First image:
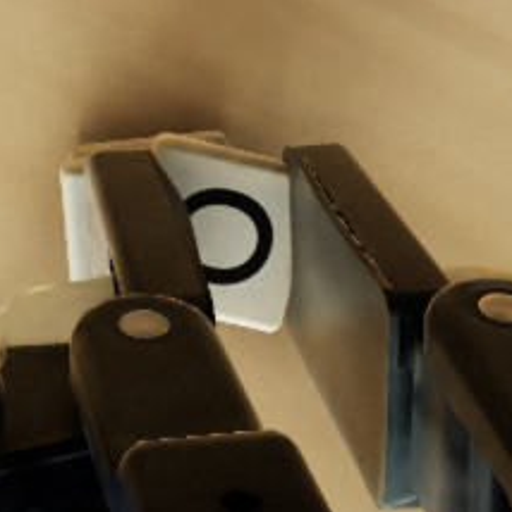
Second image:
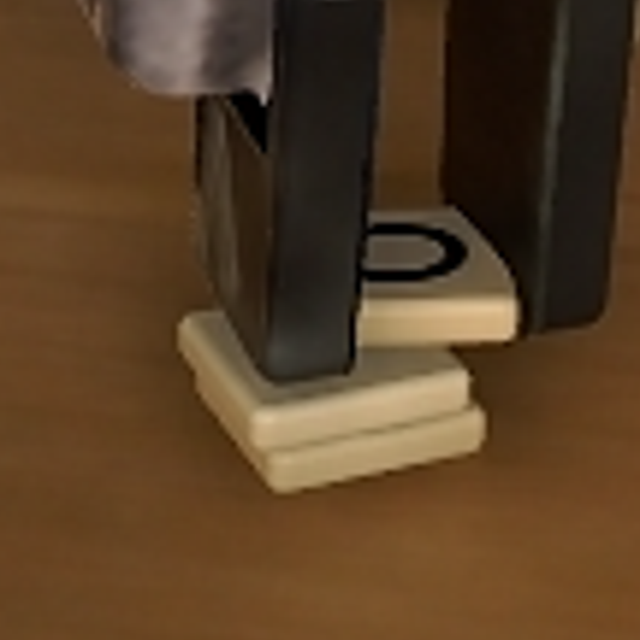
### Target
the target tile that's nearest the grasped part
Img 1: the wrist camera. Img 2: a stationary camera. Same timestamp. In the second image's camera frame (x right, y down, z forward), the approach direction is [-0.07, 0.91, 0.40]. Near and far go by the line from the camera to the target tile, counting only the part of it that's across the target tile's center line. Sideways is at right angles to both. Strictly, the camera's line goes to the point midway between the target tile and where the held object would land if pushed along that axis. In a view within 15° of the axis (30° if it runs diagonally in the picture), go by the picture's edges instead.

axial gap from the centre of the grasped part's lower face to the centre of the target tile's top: 1.9 mm

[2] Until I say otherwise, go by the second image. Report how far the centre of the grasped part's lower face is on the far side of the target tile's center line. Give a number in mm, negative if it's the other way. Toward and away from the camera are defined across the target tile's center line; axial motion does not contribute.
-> 4.0

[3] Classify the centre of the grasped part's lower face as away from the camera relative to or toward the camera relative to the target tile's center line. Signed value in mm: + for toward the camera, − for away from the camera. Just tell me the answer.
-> -4.0

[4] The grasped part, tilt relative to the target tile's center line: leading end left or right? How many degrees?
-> right, 1 degree
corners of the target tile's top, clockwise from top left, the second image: (173, 309), (387, 271), (477, 372), (255, 415)

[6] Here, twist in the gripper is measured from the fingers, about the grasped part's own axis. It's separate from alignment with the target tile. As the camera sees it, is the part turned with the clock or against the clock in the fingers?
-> with

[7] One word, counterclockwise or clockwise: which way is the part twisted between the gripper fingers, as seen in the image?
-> clockwise
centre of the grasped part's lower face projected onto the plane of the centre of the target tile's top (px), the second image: (395, 317)

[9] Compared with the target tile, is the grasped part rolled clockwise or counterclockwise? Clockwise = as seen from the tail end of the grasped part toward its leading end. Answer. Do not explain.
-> clockwise

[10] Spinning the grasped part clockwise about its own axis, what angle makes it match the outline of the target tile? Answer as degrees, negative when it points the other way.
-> -20
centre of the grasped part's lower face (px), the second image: (395, 297)
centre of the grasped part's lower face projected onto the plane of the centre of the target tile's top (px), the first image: (209, 220)
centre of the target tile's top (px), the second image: (324, 340)

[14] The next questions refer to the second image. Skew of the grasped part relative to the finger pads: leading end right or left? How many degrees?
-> Can't tell exactly from this view: probably between 6 degrees left and 23 degrees right. I'd look again from closer, or from another side.

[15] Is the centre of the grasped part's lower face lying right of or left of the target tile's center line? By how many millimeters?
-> right, 5.7 mm

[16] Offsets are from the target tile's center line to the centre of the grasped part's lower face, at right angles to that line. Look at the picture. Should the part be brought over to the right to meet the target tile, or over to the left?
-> left
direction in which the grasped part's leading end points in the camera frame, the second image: [-0.06, 0.92, 0.38]

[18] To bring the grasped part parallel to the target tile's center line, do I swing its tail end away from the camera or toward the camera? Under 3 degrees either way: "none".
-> none
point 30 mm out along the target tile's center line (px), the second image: (330, 4)
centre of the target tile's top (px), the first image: (151, 239)
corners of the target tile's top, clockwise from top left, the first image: (61, 168), (226, 150), (239, 310), (76, 328)
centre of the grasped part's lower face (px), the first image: (213, 226)

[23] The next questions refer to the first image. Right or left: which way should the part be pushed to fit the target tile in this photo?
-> It should be pushed to the left.

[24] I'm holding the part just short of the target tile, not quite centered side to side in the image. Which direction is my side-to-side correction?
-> Leftward.
